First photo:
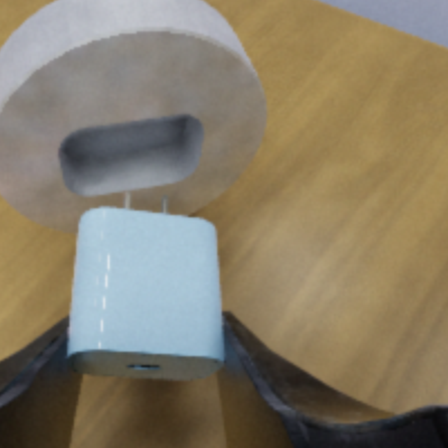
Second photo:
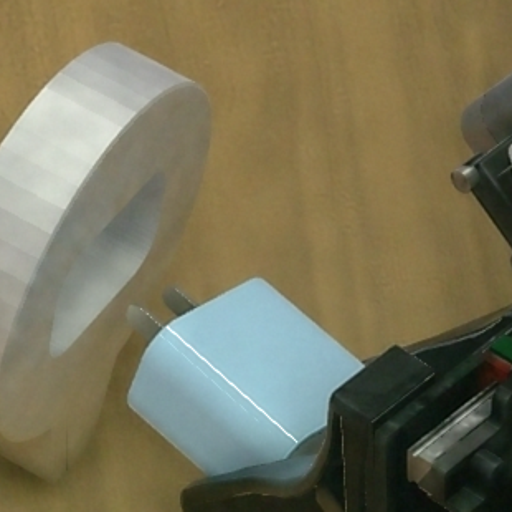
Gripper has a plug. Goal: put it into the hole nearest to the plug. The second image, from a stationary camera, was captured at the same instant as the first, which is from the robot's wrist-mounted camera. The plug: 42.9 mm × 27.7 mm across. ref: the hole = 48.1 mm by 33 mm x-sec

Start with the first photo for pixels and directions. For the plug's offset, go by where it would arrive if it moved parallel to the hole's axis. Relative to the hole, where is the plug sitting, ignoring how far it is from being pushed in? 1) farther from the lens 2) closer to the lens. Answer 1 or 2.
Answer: 1
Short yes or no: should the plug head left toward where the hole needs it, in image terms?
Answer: Yes
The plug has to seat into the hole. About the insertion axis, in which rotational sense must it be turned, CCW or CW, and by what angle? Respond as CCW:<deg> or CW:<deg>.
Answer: CCW:10.2
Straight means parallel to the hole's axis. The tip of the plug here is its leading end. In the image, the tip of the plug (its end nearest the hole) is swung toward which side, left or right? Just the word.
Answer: right
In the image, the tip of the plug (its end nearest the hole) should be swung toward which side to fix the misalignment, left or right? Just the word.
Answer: left
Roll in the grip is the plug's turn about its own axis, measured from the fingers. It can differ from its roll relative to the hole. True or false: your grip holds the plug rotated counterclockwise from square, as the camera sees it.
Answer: False
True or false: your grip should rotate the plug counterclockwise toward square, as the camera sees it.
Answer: True
